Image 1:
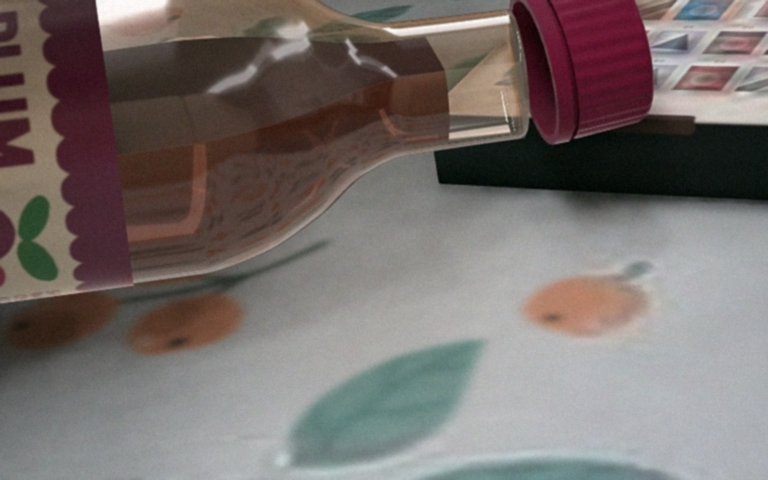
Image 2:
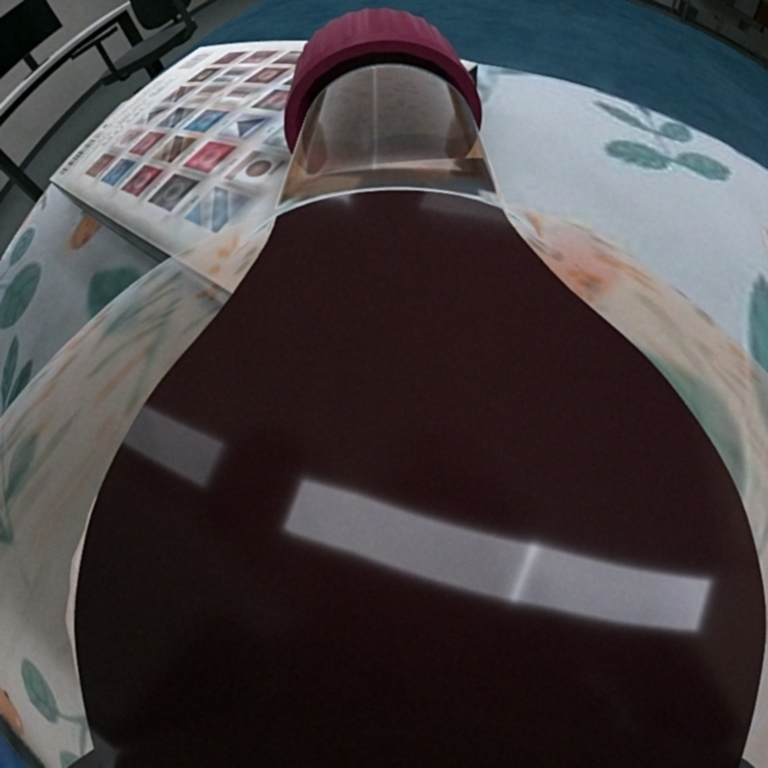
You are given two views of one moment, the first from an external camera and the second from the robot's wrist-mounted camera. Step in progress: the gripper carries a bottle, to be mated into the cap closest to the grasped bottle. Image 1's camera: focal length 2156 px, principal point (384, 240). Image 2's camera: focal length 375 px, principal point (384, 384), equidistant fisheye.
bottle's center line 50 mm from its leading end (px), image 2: (403, 521)
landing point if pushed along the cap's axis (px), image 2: (386, 126)
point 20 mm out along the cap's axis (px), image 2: (400, 216)
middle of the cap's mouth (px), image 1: (534, 68)

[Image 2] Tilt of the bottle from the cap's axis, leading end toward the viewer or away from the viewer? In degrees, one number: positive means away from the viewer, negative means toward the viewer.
5.8

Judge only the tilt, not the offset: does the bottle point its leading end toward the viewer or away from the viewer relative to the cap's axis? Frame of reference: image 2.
away
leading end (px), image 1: (515, 73)
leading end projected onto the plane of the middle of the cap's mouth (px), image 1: (534, 68)
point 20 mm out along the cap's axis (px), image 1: (436, 93)
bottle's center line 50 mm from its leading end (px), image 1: (260, 106)

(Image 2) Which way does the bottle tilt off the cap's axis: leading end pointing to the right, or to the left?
right
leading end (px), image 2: (389, 140)
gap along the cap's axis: 3.9 mm
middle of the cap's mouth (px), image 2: (384, 127)
